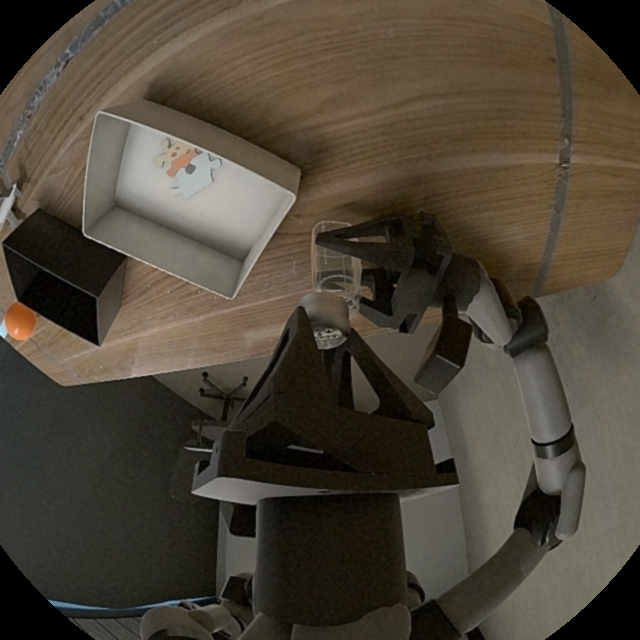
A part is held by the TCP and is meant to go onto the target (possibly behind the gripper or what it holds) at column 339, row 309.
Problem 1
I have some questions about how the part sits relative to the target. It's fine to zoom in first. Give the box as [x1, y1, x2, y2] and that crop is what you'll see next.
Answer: [230, 210, 360, 340]
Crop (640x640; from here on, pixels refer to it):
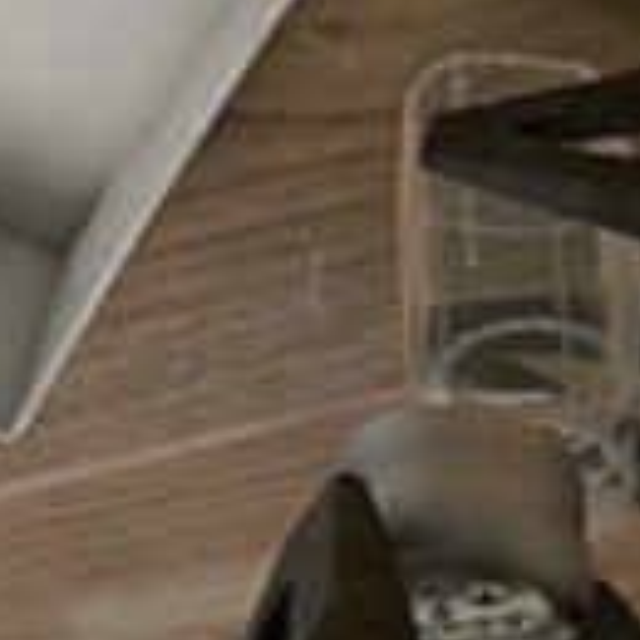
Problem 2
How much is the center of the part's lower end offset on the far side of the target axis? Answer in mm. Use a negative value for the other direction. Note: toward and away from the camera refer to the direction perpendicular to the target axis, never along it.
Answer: -19
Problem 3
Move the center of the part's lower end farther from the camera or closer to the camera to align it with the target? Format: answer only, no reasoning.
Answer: farther
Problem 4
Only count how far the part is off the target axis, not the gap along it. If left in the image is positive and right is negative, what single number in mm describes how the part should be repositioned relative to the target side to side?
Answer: -11 mm
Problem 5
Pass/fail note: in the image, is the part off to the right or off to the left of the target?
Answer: Off to the left
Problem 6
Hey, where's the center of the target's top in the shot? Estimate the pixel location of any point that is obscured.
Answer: [537, 488]
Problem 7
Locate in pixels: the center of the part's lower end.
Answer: [455, 492]
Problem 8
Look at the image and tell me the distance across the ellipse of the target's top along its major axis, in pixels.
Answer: 201 px
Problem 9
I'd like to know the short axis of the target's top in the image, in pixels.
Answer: 138 px
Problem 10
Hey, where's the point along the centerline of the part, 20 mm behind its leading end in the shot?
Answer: [450, 620]
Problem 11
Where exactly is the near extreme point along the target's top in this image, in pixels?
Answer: [535, 414]
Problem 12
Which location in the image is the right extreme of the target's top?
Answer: [638, 483]
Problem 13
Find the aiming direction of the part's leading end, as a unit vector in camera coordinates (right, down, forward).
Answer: [0.04, -0.79, 0.62]
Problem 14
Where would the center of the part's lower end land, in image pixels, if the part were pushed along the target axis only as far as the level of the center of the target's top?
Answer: [453, 396]
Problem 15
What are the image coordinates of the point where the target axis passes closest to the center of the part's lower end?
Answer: [544, 583]
